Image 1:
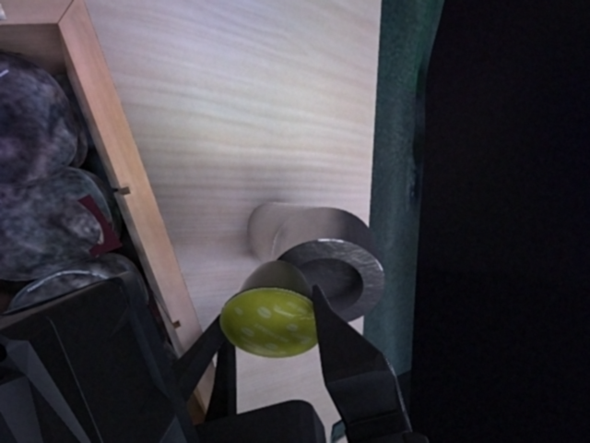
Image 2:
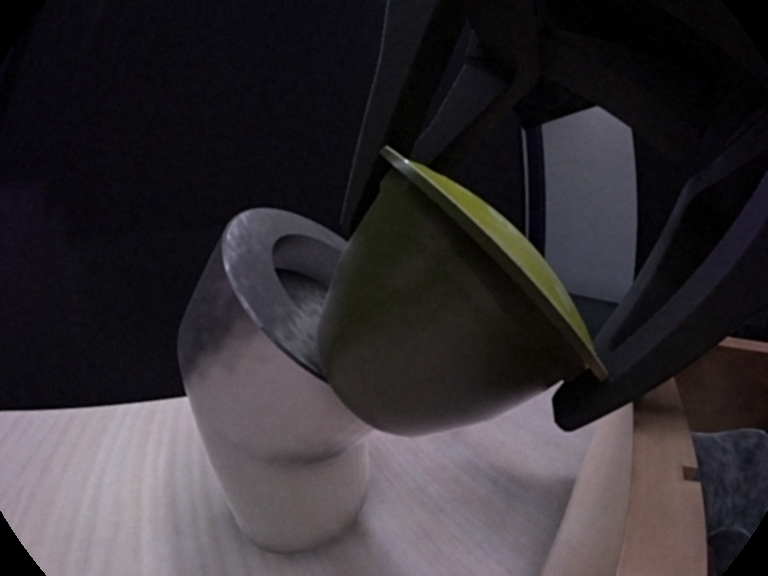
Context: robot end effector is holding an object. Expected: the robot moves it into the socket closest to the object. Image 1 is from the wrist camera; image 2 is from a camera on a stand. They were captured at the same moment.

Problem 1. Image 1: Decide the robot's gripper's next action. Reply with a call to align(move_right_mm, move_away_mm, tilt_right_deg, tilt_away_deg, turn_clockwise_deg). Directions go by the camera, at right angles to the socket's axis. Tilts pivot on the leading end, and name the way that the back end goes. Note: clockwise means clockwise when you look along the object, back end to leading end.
align(28.8, 6.3, 0, -1, 0)
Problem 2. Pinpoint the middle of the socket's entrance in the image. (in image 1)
(325, 287)
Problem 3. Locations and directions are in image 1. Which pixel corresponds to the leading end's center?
(278, 278)
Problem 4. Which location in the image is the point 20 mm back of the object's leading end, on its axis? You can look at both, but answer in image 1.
(275, 303)
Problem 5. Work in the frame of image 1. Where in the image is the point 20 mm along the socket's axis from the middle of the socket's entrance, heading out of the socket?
(326, 313)
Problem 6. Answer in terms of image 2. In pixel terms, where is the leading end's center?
(373, 377)
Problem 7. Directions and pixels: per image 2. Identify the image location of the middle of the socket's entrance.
(344, 289)
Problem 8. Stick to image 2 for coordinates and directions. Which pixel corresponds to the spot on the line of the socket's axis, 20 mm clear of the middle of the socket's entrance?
(392, 234)
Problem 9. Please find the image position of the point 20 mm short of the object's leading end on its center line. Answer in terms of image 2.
(443, 313)
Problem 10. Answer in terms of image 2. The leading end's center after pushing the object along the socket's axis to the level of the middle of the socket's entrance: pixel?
(372, 377)
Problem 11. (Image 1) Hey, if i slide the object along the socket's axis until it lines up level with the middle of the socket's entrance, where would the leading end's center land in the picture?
(278, 277)
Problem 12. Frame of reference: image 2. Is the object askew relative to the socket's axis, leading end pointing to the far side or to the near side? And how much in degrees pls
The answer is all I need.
1° to the near side
